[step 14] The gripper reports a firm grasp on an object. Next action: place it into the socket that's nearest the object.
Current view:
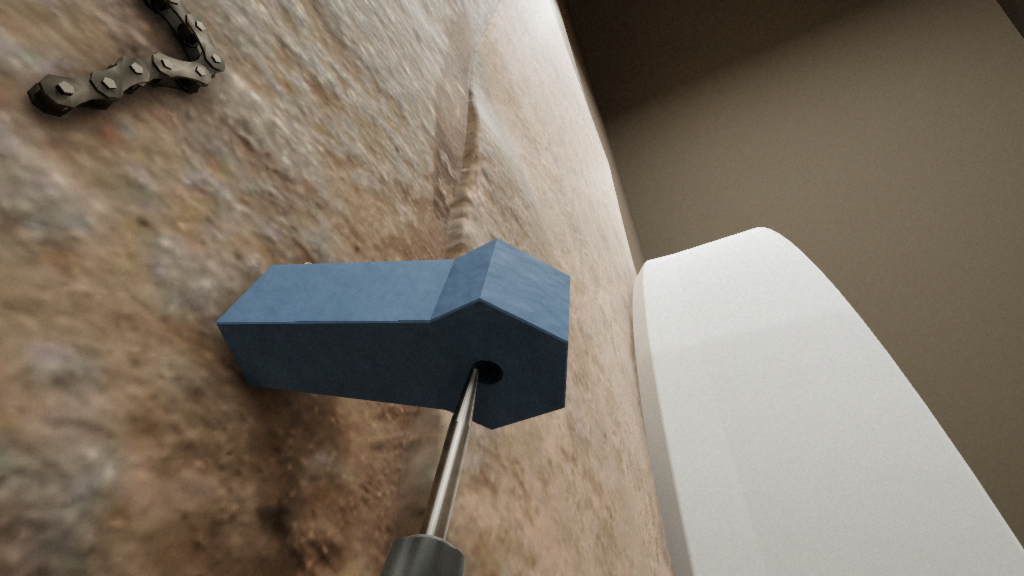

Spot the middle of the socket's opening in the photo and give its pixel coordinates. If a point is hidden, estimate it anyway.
(486, 372)
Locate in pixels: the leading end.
(474, 370)
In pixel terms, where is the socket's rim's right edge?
(503, 376)
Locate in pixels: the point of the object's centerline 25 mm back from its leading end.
(456, 441)
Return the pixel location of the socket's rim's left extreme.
(469, 368)
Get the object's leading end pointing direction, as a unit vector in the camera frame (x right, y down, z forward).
[0.12, -0.60, 0.79]
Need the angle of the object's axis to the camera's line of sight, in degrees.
48.3°
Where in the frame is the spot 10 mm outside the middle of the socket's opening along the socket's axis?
(480, 398)
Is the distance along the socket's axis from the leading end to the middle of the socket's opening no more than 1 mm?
yes
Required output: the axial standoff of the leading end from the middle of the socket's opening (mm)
1 mm
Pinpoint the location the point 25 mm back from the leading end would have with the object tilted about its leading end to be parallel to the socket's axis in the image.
(456, 440)
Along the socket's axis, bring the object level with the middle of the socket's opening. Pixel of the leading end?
(474, 369)
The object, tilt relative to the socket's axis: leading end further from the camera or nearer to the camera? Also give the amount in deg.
nearer, 1.0°
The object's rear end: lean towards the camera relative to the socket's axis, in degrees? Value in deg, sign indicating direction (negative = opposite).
-1.0
